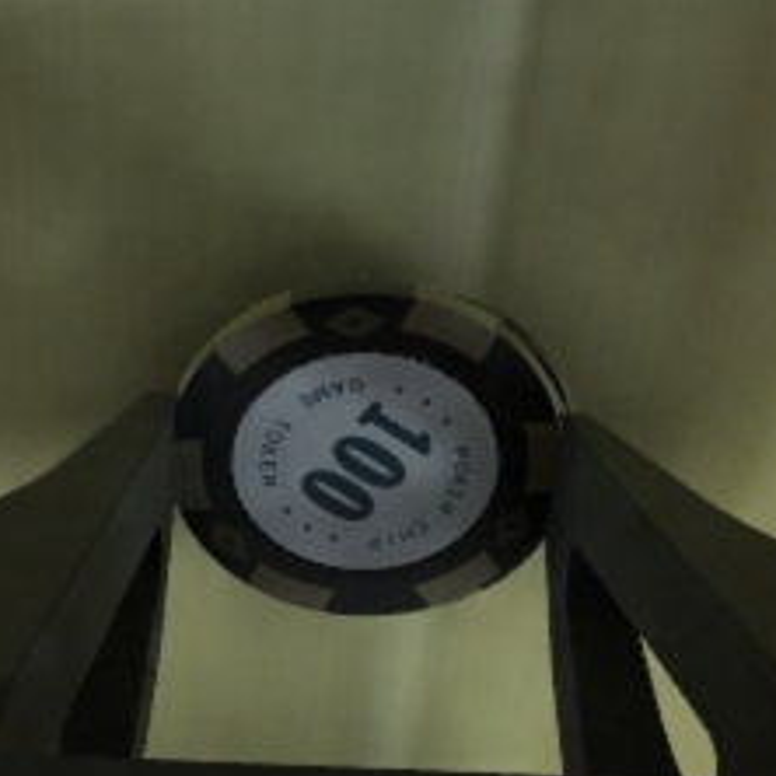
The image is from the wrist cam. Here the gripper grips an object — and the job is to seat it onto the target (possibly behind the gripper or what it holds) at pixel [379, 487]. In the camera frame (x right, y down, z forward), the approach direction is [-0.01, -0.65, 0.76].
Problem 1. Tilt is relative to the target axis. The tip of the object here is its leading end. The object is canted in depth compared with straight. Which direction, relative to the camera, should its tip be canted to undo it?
Toward the camera

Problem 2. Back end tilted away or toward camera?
toward

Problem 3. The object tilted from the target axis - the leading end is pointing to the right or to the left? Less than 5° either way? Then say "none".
none

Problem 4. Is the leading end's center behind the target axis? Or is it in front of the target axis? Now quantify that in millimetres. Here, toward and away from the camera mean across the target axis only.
In front, 8 mm

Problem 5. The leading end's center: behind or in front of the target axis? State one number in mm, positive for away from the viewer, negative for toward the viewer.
-8

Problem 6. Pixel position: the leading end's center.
(365, 448)

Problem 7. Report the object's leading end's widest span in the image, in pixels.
391 px

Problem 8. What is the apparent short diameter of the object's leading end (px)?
319 px

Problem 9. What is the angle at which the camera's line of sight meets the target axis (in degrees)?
42°

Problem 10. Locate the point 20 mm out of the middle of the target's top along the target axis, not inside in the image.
(383, 623)

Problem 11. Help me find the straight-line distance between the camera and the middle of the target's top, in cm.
17.2 cm

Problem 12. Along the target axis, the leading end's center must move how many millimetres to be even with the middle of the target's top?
3 mm

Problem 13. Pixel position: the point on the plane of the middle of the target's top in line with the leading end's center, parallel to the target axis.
(364, 430)

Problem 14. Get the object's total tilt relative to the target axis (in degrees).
5°
